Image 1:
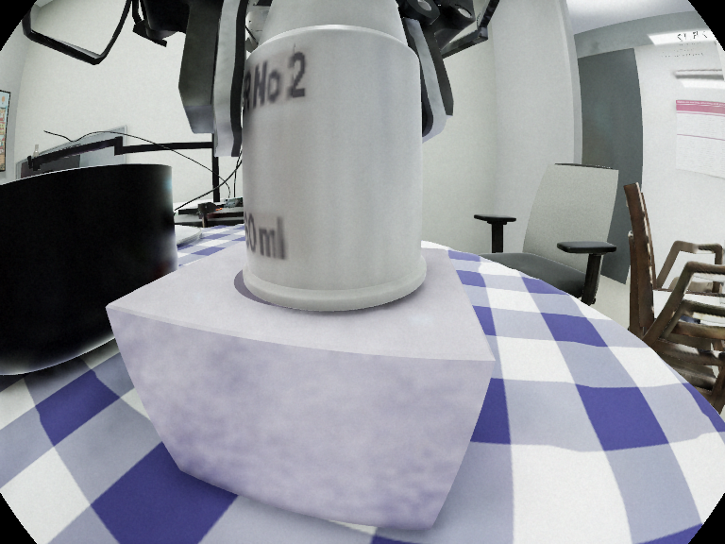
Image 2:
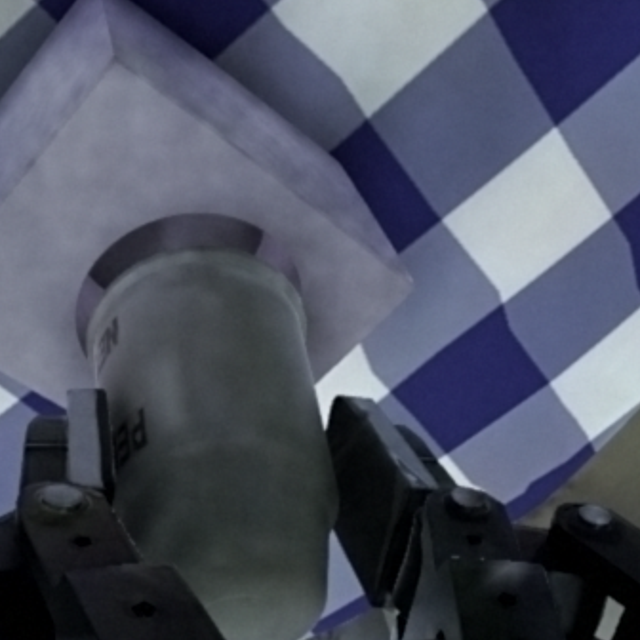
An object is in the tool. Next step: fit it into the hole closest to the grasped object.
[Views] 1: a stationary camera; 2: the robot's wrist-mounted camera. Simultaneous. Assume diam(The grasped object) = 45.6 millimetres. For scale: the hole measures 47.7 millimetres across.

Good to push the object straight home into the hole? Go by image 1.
Not yet. Swing the object's rear end 3° to the far side, pivoting on its leading end. Shift the object 2.7 mm left and 3.4 mm to the far side. Then guide it straight in.
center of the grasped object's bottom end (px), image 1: (334, 267)
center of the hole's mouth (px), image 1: (323, 271)
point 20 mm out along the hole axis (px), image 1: (322, 194)
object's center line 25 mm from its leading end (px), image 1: (332, 166)
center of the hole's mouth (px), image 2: (190, 315)
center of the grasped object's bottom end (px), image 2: (196, 337)
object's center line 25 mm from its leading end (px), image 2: (209, 420)
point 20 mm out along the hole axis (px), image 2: (204, 374)
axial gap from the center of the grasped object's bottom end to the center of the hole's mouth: 1.9 mm
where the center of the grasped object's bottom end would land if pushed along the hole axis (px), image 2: (195, 332)
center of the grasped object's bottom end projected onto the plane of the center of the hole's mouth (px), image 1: (334, 274)
